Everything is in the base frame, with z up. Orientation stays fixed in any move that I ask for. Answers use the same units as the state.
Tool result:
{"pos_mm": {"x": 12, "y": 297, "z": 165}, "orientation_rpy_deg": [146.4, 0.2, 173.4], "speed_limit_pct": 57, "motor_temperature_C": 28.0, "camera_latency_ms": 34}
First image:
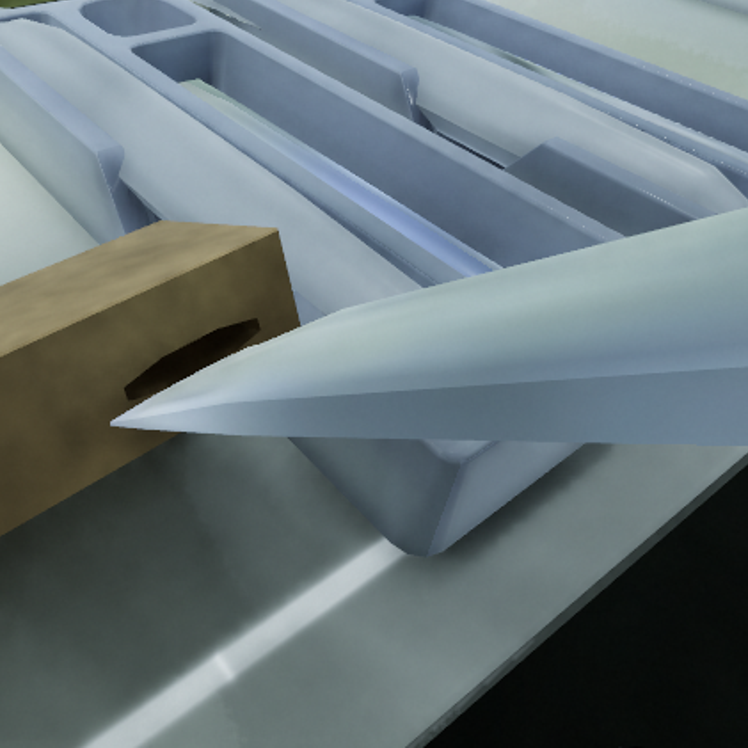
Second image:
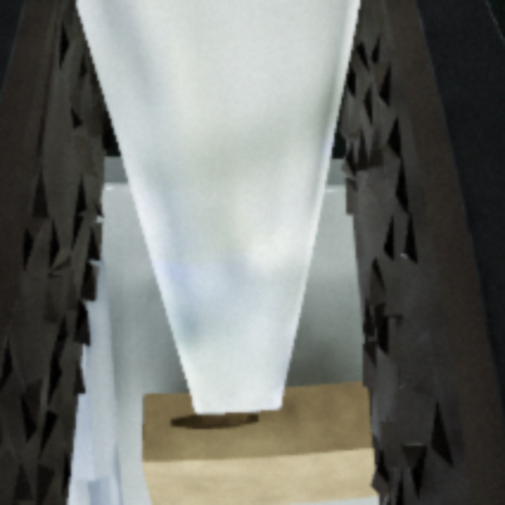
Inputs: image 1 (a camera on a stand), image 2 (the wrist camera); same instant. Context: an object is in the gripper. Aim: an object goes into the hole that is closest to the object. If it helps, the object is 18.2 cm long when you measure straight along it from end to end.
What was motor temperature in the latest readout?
28.0 C
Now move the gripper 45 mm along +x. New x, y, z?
{"x": 57, "y": 297, "z": 165}
